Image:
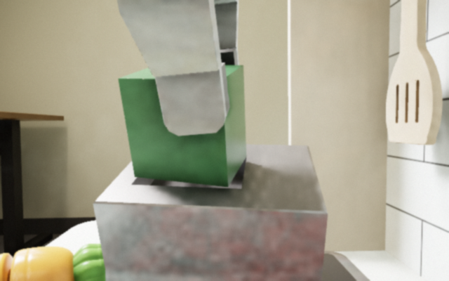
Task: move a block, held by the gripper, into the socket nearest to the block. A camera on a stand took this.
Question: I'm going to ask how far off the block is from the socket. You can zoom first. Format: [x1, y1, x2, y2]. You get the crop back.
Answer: [50, 41, 290, 281]
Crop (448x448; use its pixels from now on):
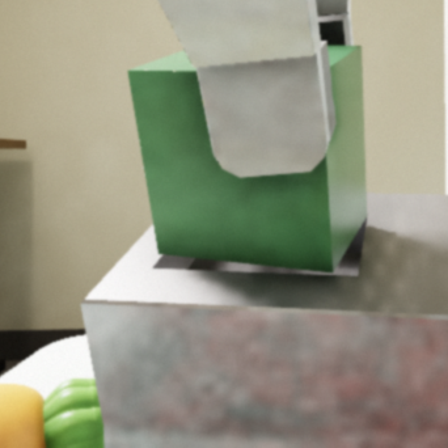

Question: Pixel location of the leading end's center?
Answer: (267, 234)

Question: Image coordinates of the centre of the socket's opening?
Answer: (268, 238)

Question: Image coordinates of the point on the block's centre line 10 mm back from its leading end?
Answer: (263, 190)

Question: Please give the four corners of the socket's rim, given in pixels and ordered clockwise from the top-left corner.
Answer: (198, 209), (367, 213), (357, 276), (151, 268)

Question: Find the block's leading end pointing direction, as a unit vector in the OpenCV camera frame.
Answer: [0.05, 0.93, 0.37]

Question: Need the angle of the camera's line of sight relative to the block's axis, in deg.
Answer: 65 deg

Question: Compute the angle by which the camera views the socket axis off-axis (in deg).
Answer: 65 deg

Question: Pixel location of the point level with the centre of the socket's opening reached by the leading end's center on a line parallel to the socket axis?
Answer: (267, 238)

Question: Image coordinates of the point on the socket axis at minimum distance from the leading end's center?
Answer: (268, 234)

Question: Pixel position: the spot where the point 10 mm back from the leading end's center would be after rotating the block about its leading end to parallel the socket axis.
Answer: (264, 190)

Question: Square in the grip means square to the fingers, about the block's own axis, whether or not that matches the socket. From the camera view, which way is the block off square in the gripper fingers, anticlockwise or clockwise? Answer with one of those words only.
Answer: clockwise

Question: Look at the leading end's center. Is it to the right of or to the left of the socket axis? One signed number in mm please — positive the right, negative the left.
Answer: -0.2

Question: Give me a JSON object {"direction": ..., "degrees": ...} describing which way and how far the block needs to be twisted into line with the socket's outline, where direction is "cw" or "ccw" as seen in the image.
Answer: {"direction": "ccw", "degrees": 10}

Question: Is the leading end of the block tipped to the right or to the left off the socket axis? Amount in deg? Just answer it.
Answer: Right, 2 deg

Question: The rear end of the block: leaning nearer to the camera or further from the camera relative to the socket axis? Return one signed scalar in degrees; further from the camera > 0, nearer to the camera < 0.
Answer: -1
